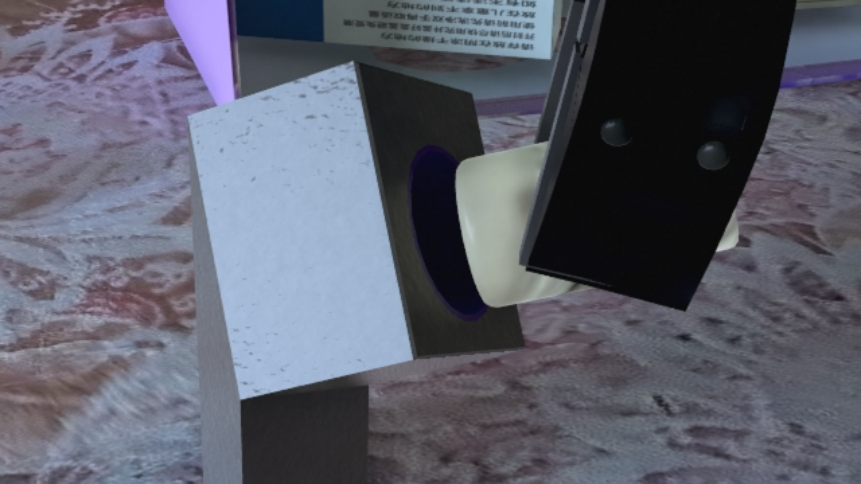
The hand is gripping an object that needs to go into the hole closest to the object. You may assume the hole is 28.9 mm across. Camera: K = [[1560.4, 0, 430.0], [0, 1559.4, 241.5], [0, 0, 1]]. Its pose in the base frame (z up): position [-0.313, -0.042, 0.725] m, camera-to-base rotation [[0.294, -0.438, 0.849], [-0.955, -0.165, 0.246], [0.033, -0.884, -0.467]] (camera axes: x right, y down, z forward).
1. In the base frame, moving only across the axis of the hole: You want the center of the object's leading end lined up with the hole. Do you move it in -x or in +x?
+x

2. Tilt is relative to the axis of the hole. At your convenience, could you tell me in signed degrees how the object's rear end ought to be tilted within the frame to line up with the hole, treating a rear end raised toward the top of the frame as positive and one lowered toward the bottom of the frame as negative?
+3.1°

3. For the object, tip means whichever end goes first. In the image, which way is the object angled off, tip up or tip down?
Tip up

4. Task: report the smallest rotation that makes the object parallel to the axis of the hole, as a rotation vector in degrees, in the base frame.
[-8, -6, -12]

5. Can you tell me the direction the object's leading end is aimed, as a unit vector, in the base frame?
[-0.24, 0.93, -0.28]

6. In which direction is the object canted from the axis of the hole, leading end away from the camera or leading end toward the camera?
Toward

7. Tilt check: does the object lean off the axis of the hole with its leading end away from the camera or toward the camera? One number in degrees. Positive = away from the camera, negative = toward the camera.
-15.8

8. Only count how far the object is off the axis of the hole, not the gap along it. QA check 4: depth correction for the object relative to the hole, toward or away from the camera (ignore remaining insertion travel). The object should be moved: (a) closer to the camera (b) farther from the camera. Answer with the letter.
b
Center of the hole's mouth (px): (452, 232)
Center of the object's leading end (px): (471, 235)
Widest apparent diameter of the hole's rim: 169 px
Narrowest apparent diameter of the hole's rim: 69 px
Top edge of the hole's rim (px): (430, 150)
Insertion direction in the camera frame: [-0.88, 0.23, 0.42]
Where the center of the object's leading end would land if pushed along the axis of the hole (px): (451, 240)
